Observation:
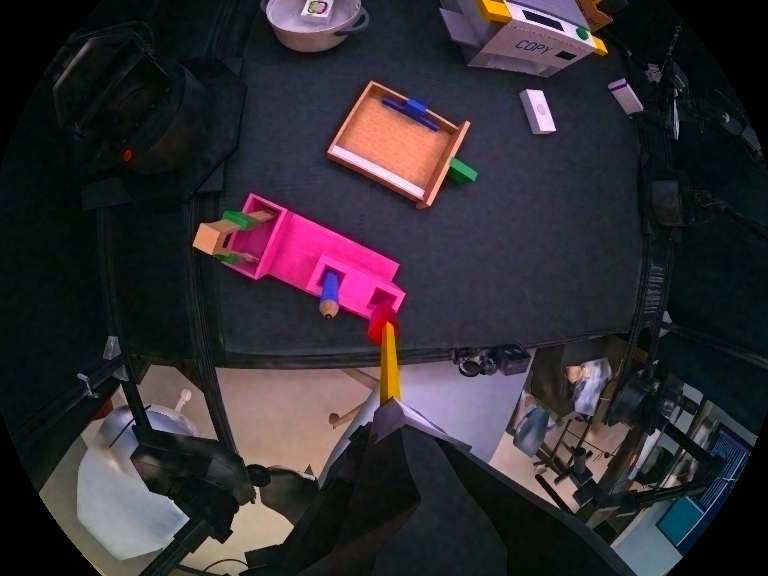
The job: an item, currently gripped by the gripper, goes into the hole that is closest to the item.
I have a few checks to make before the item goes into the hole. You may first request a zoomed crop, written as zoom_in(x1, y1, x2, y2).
zoom_in(340, 260, 440, 360)
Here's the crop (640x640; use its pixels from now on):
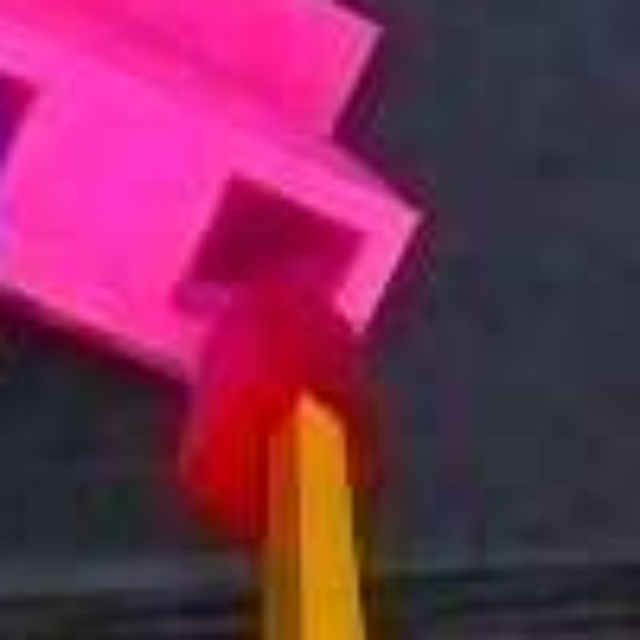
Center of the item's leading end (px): (278, 333)
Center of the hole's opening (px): (264, 273)
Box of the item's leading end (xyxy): [200, 257, 356, 408]
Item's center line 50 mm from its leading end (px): (276, 444)
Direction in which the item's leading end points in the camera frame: [0.00, -0.15, 0.99]
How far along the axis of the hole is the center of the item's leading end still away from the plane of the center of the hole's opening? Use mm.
Unclear at this size: probably 0 to 22 mm. A closer look would settle it.
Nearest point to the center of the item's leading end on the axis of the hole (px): (280, 297)
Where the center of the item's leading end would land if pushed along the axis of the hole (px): (262, 308)
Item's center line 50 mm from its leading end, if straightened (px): (358, 459)
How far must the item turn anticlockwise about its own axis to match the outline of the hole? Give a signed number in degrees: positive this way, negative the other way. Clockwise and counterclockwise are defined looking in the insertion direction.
11
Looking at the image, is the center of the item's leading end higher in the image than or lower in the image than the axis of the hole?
Lower
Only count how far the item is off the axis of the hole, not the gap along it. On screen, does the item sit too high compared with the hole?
No
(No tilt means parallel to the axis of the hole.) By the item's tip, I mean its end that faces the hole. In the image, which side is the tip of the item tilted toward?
Right
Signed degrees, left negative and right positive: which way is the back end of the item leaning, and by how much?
-10°
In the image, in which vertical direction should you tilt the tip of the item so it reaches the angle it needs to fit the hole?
Up
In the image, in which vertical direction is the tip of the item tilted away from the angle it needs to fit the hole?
Down
